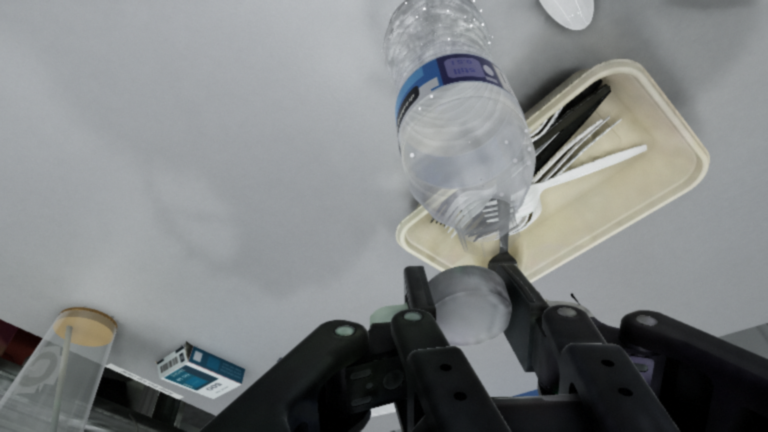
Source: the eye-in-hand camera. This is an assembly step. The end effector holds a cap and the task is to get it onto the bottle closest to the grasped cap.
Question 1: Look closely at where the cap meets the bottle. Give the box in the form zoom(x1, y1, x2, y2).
zoom(320, 120, 540, 340)
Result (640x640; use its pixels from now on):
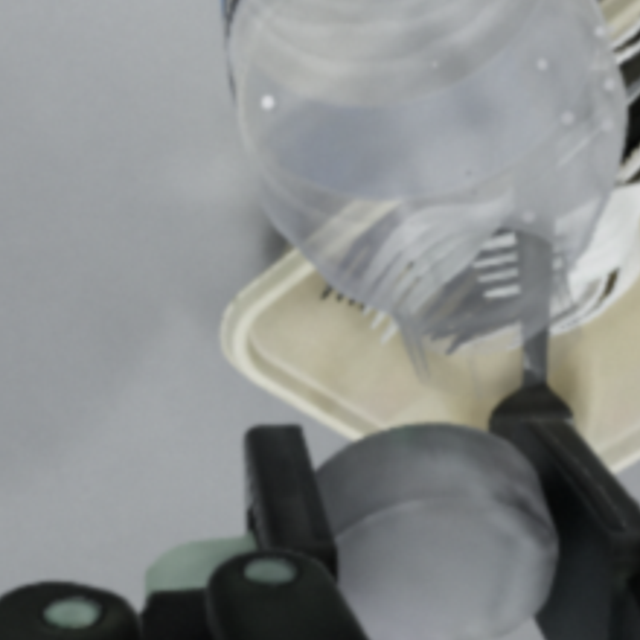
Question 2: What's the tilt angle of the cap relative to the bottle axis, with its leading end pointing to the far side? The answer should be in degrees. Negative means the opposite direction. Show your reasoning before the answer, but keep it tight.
Leading end at (416, 504)
10 mm back along its center line: (431, 570)
If it were straight, that would be at (430, 574)
The difference has a component of 4.0 px to the near side
At about 4.84 px/mm, that's 4.0 / 4.84 = 0.8 mm
Its back end leans asin(0.8 / 10) = 5° that way, so its leading end points to the far side
=> 5
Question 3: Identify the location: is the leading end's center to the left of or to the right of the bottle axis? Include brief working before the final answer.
Leading end at (416, 504), bottle at (493, 340)
Gap along the axis ≈ 25.0 mm
Pushed straight on, it lands at (385, 354)
Its miss has a component of 107.9 px left
Scale that way ≈ 7.54 px/mm
Offset = 107.9 / 7.54 = 14.3 mm
=> Left
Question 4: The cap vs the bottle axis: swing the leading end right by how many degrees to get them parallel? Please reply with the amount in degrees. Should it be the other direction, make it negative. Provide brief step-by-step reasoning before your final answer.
Leading end at (416, 504)
10 mm back along its center line: (431, 570)
If it were straight, that would be at (430, 574)
The difference has a component of 1.8 px right
At about 8.7 px/mm, that's 1.8 / 8.7 = 0.2 mm
Its back end leans asin(0.2 / 10) = 1° that way, so its leading end points left
=> 1
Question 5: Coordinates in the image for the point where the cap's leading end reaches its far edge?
(437, 578)
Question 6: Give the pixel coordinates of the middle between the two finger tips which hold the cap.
(403, 491)
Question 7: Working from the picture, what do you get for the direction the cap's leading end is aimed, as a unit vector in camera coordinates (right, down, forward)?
[-0.04, -0.63, 0.78]
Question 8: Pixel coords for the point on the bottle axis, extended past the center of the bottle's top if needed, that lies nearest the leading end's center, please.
(536, 490)
